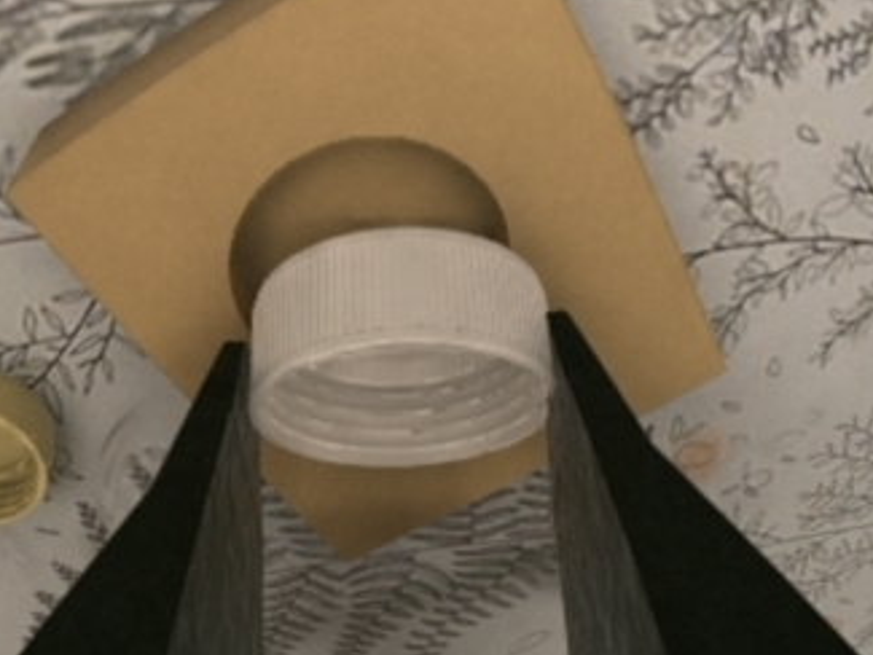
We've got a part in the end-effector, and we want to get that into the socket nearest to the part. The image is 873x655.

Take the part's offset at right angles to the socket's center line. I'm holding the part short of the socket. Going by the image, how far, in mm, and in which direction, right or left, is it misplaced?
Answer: 3 mm, right
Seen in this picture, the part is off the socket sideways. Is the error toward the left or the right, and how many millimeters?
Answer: Toward the right, 3 mm
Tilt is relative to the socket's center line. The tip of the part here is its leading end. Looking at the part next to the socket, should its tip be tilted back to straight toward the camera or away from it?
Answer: Its tip should be tilted back away from the camera.
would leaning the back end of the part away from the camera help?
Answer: no
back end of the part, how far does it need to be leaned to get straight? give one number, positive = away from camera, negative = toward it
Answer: -27°
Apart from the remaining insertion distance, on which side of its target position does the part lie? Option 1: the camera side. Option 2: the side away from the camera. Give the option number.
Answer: 2
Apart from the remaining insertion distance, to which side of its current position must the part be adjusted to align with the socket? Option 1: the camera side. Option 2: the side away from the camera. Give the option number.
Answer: 1
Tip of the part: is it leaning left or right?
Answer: Right.
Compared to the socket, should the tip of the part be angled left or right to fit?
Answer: Left.
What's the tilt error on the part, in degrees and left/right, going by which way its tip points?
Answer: 9° right
